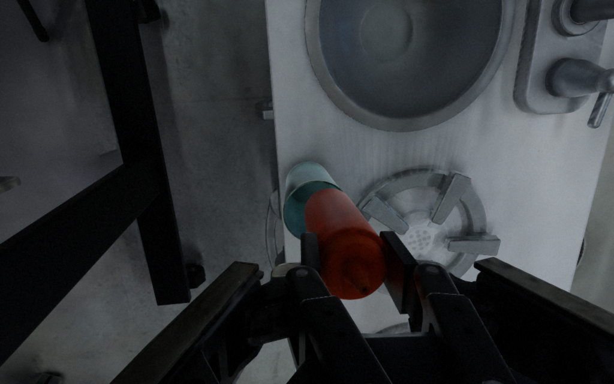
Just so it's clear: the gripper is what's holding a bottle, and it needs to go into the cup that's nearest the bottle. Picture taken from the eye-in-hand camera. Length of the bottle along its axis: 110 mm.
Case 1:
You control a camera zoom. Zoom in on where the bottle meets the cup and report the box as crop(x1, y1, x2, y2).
crop(230, 104, 510, 384)
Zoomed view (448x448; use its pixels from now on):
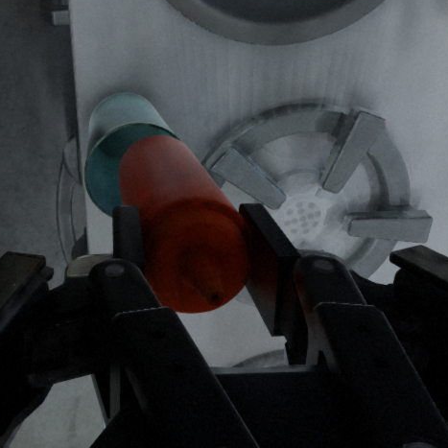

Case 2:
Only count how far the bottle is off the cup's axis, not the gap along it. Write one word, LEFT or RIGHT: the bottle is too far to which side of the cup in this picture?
RIGHT

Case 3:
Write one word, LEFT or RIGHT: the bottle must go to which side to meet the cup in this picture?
LEFT

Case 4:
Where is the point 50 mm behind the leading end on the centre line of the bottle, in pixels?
[175, 214]

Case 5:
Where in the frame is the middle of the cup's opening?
[138, 174]

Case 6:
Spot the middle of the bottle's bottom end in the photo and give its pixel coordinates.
[157, 173]

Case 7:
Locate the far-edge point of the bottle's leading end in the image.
[169, 208]

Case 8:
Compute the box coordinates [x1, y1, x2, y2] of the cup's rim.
[86, 125, 189, 220]

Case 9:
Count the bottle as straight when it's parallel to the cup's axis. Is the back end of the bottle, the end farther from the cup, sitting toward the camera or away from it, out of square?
Toward the camera

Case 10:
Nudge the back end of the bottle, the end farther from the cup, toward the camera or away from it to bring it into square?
Away from it

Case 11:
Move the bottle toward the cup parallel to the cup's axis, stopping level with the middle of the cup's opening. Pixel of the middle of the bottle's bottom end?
[155, 168]

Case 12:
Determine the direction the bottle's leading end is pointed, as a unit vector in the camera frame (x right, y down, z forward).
[-0.06, -0.23, 0.97]

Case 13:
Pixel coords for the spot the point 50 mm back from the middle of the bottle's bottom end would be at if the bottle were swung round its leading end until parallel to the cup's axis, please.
[178, 230]
